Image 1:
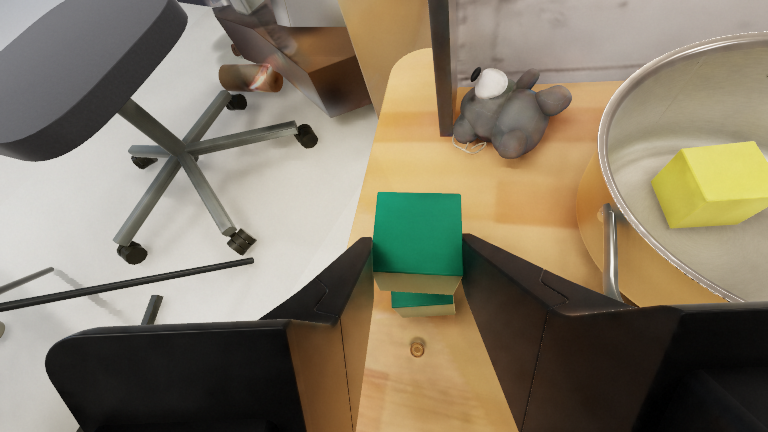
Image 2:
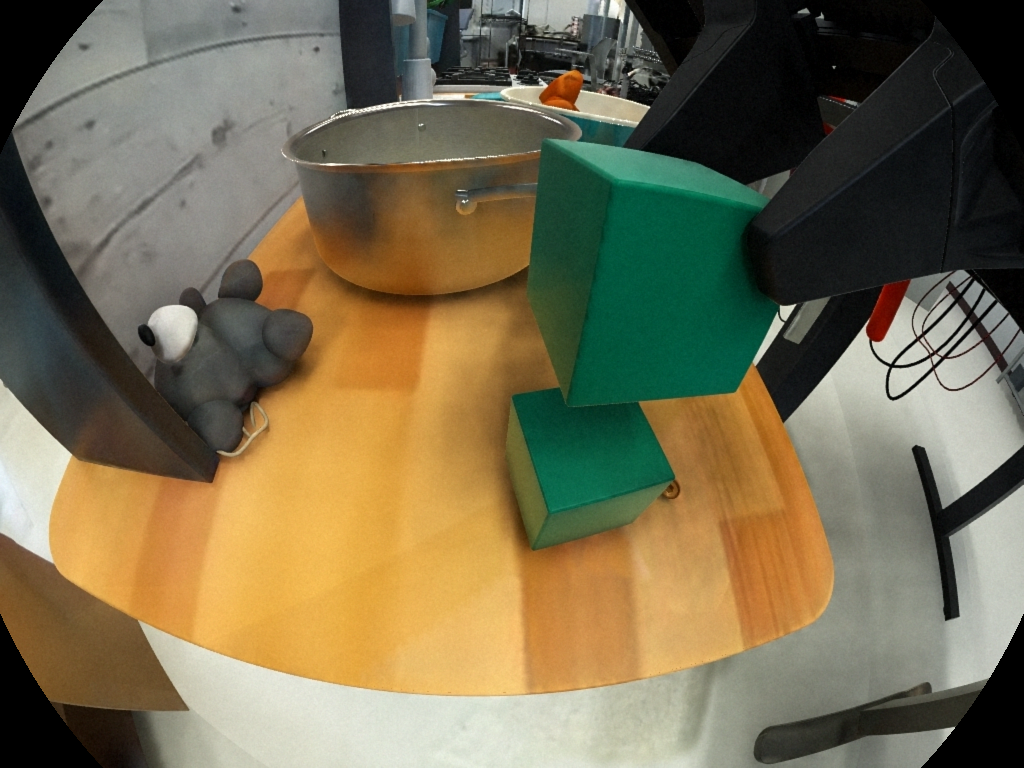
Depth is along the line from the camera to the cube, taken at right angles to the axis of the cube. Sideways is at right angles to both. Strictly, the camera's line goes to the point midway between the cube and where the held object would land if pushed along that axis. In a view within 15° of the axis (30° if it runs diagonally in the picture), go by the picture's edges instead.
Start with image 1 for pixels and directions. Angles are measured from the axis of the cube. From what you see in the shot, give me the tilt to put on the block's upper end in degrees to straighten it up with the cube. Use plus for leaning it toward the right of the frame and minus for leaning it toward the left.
-7°
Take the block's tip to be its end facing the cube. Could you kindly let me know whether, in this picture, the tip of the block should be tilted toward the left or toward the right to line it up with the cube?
The tip should be tilted toward the right.
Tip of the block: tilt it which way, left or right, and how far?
7° to the right
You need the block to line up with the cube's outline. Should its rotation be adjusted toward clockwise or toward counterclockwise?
It should be adjusted toward counterclockwise.
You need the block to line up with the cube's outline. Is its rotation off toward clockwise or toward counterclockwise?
It's off toward clockwise.
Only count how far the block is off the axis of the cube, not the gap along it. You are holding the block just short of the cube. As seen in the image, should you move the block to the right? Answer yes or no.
No
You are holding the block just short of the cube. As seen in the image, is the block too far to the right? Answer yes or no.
Yes
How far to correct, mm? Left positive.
2.1 mm
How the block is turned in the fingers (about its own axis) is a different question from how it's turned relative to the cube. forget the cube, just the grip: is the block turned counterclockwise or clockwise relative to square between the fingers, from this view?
clockwise
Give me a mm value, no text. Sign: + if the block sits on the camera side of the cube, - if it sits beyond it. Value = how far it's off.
1.0
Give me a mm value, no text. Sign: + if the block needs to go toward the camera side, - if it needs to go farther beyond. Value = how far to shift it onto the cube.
-1.0
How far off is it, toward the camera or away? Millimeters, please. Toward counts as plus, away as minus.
+1.0 mm
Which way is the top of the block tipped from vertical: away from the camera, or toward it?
toward
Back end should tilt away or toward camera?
away
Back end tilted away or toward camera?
toward
